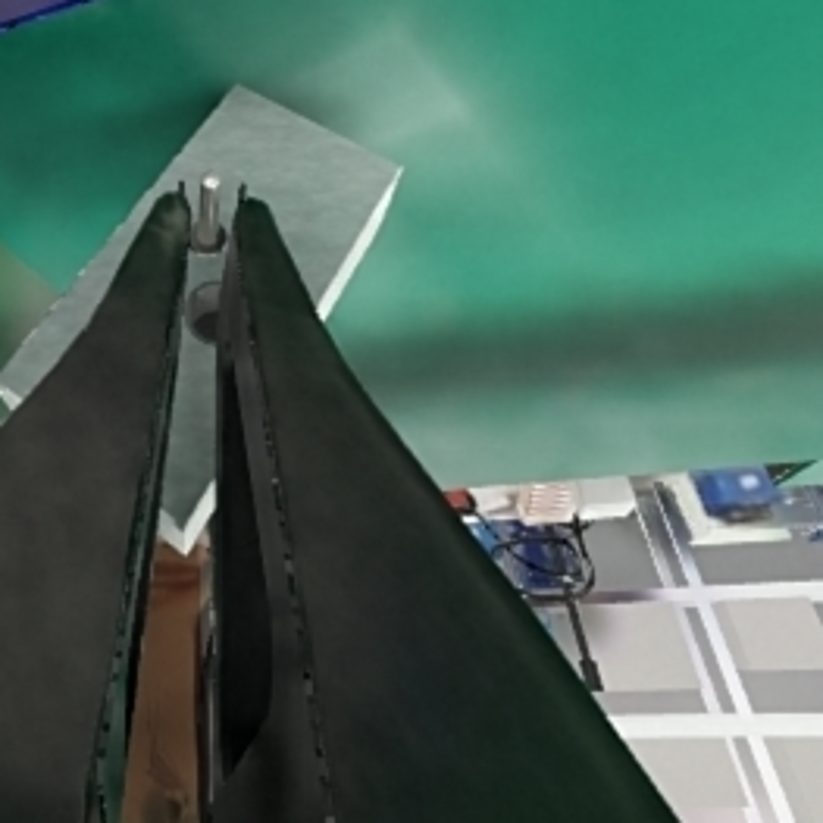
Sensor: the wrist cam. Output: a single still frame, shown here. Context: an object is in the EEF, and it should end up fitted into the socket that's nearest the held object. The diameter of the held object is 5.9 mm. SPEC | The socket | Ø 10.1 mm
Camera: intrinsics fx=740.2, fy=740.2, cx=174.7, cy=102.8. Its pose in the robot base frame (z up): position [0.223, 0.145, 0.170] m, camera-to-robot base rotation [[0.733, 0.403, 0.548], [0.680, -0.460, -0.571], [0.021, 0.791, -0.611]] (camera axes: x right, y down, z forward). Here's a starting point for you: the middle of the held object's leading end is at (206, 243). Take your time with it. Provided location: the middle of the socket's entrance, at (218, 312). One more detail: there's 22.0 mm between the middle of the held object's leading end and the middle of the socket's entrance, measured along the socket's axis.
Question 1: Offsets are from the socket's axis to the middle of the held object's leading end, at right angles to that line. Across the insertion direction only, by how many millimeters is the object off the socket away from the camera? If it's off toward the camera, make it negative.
+2 mm
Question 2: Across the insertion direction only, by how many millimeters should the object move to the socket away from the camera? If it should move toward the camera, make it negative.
-2 mm
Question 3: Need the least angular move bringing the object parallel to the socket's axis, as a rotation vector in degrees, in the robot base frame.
[0, 0, 1]
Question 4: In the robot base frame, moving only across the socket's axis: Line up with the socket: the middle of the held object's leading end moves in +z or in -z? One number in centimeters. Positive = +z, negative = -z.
0.2
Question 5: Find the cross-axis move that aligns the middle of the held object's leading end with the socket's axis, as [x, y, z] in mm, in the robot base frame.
[1.5, 1.5, 2.1]
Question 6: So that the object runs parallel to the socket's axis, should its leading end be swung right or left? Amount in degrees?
1° right
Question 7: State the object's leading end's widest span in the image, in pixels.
39
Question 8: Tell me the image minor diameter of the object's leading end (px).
35
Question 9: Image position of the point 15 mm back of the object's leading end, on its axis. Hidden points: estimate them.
(209, 193)
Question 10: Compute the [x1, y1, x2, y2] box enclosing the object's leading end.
[187, 225, 226, 261]
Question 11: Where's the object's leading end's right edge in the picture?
(226, 244)
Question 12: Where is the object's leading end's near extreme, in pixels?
(205, 261)
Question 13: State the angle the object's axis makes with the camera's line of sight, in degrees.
27
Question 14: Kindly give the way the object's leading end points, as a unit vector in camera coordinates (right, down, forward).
[0.01, 0.60, 0.80]
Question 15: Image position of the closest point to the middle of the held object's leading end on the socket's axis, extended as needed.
(221, 255)
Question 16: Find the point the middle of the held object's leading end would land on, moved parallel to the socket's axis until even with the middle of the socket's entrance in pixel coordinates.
(205, 301)
